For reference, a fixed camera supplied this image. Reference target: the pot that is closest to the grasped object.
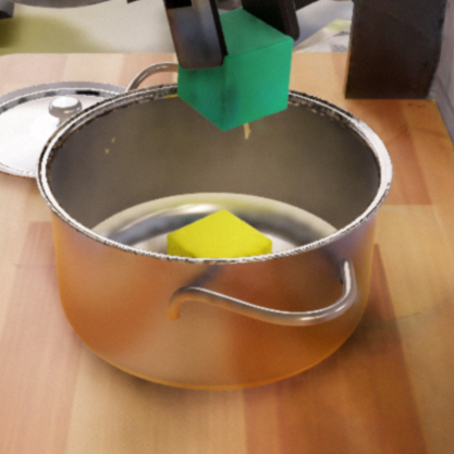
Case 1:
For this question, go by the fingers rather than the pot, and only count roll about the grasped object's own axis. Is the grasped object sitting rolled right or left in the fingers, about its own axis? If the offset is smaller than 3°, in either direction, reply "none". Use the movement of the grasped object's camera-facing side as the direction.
none
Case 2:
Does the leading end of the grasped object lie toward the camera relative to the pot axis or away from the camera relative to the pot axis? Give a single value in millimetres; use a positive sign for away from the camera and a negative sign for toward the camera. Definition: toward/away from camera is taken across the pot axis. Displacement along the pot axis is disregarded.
5.1
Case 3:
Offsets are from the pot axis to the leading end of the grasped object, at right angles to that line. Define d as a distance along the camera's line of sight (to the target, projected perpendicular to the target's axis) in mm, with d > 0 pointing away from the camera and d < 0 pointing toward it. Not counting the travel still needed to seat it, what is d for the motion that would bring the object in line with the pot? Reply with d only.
-5.1
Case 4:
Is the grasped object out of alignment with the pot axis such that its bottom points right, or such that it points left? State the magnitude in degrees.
2° left
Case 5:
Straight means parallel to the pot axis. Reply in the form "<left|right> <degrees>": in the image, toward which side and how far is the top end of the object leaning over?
right 2
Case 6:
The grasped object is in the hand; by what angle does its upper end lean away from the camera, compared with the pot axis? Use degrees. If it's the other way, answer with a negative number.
-4
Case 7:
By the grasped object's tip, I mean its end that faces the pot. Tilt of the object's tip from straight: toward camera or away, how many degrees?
Away, 4°
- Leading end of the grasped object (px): [231, 102]
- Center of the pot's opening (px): [215, 160]
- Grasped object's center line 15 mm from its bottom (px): [233, 66]
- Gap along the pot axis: 21.5 mm
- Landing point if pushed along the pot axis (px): [231, 154]
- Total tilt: 5°
